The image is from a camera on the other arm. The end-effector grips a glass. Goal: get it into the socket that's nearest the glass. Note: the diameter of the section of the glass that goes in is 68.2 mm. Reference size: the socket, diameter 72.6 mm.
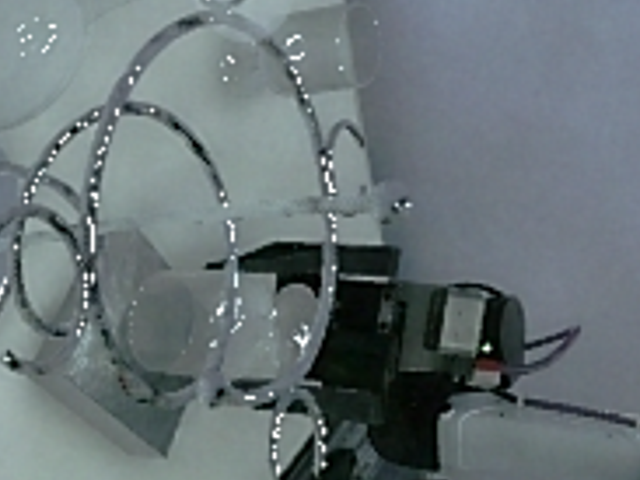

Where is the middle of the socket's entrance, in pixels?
(150,348)

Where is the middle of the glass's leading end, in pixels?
(163,321)

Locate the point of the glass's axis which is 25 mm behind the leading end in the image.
(189,322)

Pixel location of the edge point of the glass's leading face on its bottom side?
(159,372)

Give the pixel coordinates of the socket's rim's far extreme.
(184,346)

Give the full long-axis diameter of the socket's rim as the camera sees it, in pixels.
109

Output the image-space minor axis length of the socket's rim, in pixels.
71

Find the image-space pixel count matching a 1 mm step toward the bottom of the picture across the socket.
1.5

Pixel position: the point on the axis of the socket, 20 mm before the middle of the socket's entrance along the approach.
(171,347)

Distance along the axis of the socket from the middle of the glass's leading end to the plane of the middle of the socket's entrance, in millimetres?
Unclear at this size: about 0 to 27 mm. A closer look would help.

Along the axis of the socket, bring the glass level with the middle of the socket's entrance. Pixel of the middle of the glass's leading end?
(158,321)

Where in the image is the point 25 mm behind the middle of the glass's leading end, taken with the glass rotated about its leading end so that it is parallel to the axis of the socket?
(190,320)

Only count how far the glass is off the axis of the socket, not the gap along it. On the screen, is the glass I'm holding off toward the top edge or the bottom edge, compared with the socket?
top

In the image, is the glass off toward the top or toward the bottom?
Top

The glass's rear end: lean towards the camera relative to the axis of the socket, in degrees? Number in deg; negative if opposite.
2

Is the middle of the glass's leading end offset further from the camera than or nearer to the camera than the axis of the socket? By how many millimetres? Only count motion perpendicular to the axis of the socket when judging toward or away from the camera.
Can't tell exactly from this view: probably between 1.0 mm further and 16.0 mm further. I'd look again from closer, or from another side.

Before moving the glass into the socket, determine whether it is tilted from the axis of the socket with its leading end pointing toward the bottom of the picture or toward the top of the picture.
up

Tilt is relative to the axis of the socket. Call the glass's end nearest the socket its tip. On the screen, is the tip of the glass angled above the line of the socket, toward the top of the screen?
Yes
